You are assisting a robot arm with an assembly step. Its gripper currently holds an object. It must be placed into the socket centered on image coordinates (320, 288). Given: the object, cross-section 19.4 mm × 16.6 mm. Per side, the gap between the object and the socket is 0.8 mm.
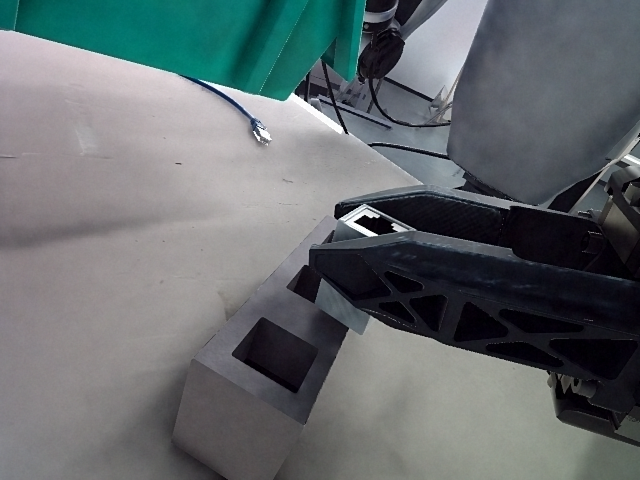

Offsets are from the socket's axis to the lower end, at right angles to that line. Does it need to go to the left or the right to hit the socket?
left

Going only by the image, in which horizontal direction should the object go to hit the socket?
Leftward

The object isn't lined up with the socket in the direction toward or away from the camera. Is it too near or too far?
Too near

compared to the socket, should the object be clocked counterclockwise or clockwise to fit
counterclockwise

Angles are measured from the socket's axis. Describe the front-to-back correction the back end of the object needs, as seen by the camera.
Leaning away from the camera

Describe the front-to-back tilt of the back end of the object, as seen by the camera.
Leaning toward the camera

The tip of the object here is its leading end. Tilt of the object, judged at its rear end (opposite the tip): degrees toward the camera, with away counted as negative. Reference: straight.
2.8°

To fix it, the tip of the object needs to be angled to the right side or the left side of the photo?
It needs to be angled to the left side.

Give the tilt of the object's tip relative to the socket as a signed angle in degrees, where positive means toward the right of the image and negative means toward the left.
+7.0°

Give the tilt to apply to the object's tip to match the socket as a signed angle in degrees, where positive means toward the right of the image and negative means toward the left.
-7.0°
